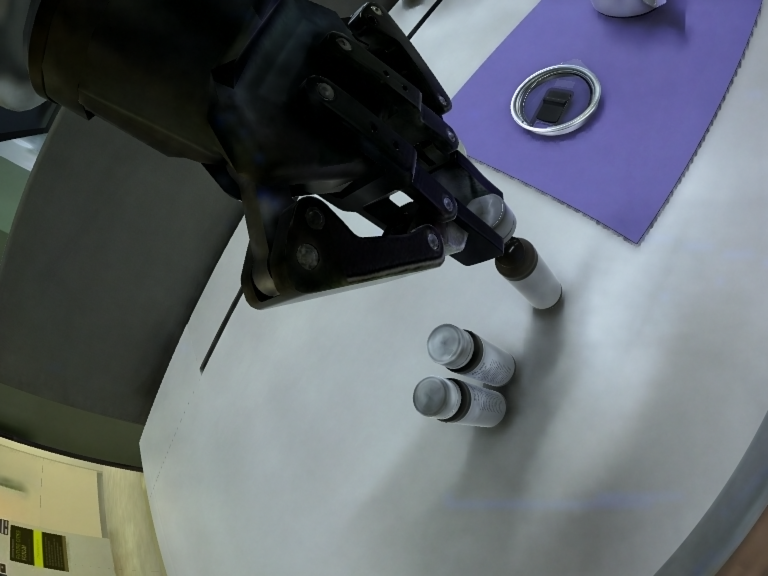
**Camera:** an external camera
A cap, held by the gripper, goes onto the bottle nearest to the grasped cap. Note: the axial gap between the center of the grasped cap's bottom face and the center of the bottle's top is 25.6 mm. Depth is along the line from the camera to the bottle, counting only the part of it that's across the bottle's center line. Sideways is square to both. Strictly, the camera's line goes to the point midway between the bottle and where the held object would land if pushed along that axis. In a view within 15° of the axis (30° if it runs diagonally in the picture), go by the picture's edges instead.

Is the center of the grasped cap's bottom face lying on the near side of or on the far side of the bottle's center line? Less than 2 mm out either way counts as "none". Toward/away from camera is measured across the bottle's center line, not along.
near side

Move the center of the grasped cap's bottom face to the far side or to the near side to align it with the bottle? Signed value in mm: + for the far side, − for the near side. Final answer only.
4
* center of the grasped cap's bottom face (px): (495, 227)
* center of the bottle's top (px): (507, 249)
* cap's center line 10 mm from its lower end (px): (486, 216)
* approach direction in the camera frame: [0.64, 0.35, 0.68]
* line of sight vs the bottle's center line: 35 degrees
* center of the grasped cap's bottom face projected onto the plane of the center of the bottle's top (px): (516, 250)
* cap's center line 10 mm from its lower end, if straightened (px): (486, 216)
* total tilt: 1 degree
